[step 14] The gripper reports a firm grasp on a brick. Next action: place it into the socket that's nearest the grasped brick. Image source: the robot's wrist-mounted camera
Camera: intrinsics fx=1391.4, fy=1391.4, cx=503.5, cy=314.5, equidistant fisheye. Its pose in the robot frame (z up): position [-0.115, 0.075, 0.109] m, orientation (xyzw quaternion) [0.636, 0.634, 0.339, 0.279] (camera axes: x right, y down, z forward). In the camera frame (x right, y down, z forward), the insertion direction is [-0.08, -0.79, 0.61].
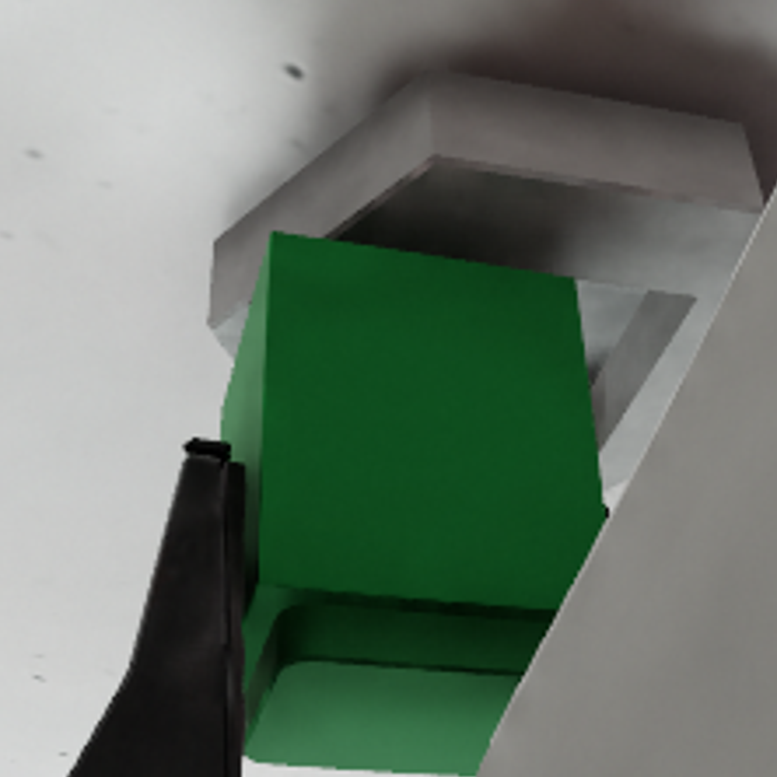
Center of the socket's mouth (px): (515, 366)
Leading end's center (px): (388, 347)
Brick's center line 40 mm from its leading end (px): (398, 693)
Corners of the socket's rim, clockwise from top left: (412, 258), (698, 296), (599, 453), (349, 428)
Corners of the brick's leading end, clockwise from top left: (271, 229), (576, 277), (484, 442), (221, 409)
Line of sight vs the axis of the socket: 54°
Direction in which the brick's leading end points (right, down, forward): [-0.07, -0.79, 0.61]
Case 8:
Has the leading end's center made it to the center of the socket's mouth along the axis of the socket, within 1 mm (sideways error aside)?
No
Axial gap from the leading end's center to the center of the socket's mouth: 5.7 mm
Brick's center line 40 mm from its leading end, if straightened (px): (402, 692)
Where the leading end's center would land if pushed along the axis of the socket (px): (387, 305)
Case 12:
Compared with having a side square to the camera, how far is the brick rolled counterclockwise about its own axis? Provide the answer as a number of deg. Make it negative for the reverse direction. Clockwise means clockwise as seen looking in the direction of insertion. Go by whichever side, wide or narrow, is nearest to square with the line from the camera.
-15
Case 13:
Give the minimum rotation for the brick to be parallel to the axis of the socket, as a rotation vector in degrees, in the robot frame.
[0, 0, 0]
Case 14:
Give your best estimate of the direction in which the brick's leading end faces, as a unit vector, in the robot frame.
[0.00, 0.01, -1.00]
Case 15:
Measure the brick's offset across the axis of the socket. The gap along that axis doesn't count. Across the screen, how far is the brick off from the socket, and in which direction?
14.1 mm to the left
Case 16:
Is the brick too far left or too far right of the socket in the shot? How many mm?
Left, 14.1 mm
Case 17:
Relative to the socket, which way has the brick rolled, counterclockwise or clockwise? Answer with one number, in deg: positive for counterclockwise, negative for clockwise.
-1
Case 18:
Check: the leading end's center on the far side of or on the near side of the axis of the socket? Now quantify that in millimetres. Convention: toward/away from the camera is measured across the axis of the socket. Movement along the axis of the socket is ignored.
Near side, 13.0 mm
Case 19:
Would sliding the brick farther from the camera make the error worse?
No
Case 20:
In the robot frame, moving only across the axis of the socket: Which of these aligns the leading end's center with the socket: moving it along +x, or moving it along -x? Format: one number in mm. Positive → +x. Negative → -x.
12.4
